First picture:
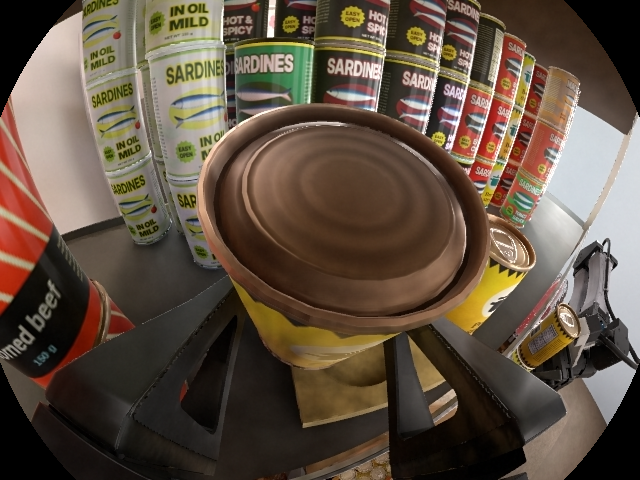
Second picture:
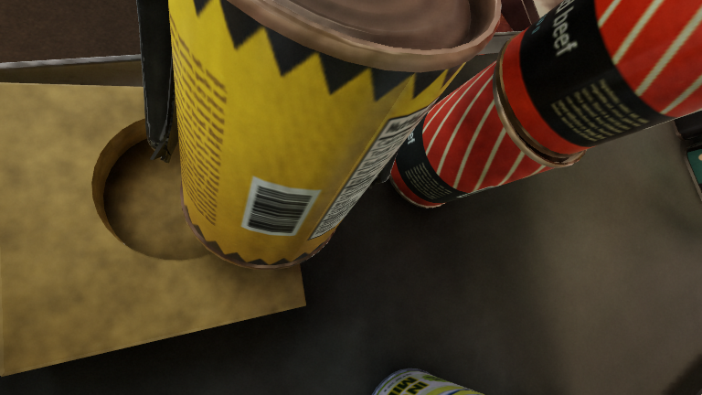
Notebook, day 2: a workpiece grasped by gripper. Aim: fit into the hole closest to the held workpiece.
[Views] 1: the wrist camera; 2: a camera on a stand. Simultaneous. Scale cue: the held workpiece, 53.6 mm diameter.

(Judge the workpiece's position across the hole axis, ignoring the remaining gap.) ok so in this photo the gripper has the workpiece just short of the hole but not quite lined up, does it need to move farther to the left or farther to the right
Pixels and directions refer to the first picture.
farther to the right

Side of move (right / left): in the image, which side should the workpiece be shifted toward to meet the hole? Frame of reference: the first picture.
Right

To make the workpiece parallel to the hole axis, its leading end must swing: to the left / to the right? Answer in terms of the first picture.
right

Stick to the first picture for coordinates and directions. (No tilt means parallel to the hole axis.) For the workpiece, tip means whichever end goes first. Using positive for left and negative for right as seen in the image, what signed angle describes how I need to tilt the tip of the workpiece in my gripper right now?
-7°

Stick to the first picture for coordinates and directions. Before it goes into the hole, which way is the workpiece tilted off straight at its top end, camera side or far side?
Camera side

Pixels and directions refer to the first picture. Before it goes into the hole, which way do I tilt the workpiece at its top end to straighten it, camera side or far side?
Far side
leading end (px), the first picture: x=311, y=314
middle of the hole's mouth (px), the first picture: x=360, y=339
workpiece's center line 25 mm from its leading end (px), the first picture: x=317, y=297
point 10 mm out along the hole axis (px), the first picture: x=364, y=330
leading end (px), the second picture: x=266, y=194
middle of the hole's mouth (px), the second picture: x=182, y=184
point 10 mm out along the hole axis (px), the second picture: x=182, y=176
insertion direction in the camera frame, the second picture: [-0.40, 0.21, 0.89]
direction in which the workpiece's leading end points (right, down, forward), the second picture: [-0.34, 0.46, 0.82]
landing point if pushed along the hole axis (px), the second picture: x=257, y=204
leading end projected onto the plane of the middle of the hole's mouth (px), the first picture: x=310, y=331

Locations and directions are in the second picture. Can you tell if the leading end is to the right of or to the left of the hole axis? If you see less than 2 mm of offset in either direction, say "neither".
right

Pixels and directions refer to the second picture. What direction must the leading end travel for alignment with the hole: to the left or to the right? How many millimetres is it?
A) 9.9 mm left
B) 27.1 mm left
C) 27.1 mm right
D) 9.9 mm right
B

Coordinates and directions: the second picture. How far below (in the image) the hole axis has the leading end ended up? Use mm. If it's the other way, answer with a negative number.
5.4

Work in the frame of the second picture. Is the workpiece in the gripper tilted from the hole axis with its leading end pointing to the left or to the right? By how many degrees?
right, 3 degrees
